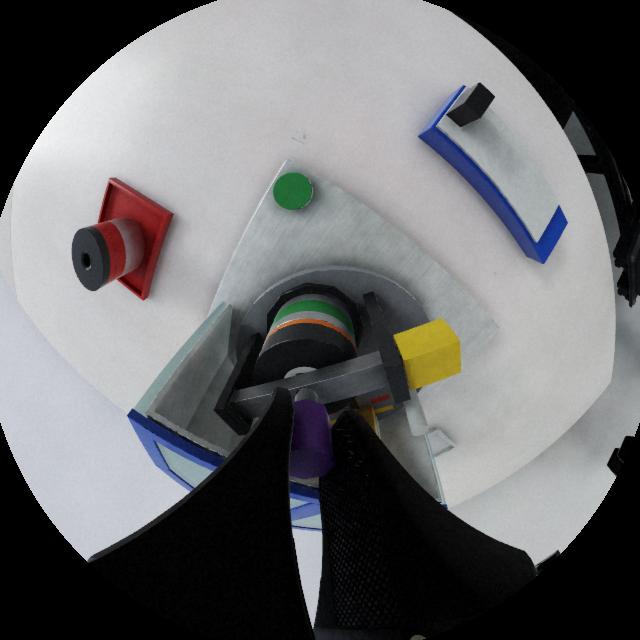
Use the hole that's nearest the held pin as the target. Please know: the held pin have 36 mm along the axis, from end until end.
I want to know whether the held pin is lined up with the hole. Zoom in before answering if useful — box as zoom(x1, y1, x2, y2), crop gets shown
zoom(230, 340, 370, 480)
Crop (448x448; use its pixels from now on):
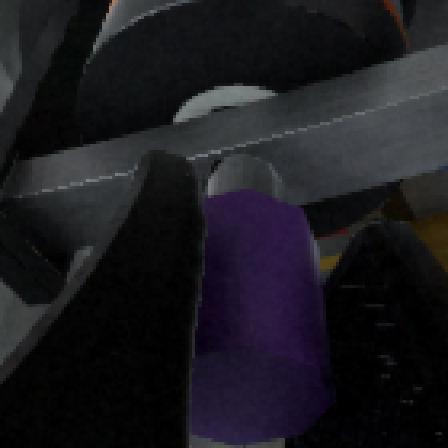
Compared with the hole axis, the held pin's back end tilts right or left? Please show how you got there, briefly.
Leading end at (242, 170)
30 mm back along its center line: (241, 352)
If it were straight, that would be at (216, 377)
The difference has a component of 20.9 px right
At about 10.19 px/mm, that's 20.9 / 10.19 = 2.1 mm
Its back end leans asin(2.1 / 30) = 4° that way, so its leading end points left
Answer: Right
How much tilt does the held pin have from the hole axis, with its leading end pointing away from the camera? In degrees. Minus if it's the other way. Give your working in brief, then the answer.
If it were straight, the held pin would be seen about 47° from end-on
It's seen about 38° from end-on
Its back end leans 47 - 38 = 9° toward the camera, so its leading end points away from the camera
Answer: 9
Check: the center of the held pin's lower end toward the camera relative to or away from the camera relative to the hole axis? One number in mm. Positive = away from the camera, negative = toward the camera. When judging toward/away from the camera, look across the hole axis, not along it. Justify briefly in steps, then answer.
Leading end at (242, 170), hole at (241, 185)
Gap along the axis ≈ 3.8 mm
Pushed straight in, it lands at (245, 149)
Its miss has a component of 36.0 px toward the camera
Scale that way ≈ 4.98 px/mm
Offset = 36.0 / 4.98 = 7.2 mm
Answer: -7.2
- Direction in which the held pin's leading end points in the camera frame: [-0.04, -0.33, 0.94]
